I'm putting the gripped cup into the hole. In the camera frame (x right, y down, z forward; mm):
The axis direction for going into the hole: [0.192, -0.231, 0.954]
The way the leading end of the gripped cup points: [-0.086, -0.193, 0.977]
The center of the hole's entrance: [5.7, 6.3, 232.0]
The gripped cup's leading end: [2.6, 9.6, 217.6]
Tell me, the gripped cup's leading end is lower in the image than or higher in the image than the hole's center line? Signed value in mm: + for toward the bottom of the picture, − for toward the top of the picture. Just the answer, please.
-0.2
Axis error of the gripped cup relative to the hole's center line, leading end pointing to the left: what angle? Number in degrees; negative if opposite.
16
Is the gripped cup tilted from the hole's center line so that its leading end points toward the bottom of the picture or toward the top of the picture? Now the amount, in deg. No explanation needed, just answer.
down, 2 deg
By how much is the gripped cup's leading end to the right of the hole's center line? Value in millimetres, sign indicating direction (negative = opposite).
-0.2
